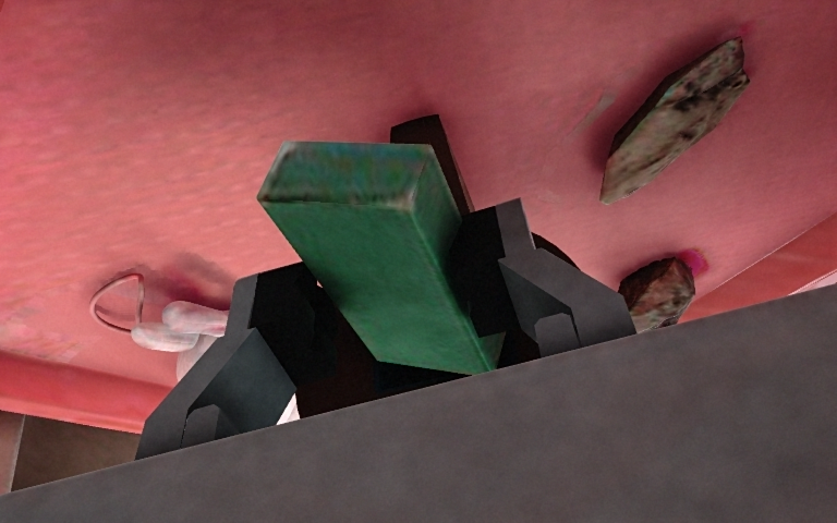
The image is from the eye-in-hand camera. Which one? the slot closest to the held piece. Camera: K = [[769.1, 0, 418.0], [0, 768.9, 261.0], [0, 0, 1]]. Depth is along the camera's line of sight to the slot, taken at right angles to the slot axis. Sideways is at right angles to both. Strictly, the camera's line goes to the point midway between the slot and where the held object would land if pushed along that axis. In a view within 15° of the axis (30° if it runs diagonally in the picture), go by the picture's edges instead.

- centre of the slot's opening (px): (441, 346)
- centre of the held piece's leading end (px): (441, 344)
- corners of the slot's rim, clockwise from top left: (376, 333), (501, 303), (511, 361), (380, 390)
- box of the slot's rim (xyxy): [376, 303, 511, 390]
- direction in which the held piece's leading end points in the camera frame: [0.29, 0.55, 0.79]
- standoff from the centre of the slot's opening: 1.1 mm
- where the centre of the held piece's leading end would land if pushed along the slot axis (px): (442, 346)
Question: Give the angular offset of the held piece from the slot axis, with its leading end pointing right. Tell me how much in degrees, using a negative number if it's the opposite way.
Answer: 0
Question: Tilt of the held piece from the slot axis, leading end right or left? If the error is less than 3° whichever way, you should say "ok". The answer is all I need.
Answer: ok
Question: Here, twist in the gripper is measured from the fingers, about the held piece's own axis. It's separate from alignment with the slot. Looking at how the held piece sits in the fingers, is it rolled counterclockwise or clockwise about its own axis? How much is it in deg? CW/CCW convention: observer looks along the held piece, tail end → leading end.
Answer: clockwise, 24°
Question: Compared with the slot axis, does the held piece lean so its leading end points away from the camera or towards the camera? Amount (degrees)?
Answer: 0°
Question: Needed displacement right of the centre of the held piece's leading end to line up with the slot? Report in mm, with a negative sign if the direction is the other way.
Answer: -0.3
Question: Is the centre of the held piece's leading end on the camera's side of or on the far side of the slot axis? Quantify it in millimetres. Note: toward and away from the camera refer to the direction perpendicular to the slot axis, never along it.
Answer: camera's side, 0.1 mm
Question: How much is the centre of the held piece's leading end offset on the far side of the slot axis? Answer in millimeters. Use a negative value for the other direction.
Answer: -0.1
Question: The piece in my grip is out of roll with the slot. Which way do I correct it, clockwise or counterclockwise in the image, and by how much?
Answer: Counterclockwise, by 22°.
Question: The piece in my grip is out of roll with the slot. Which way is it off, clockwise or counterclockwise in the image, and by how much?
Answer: Clockwise, by 22°.
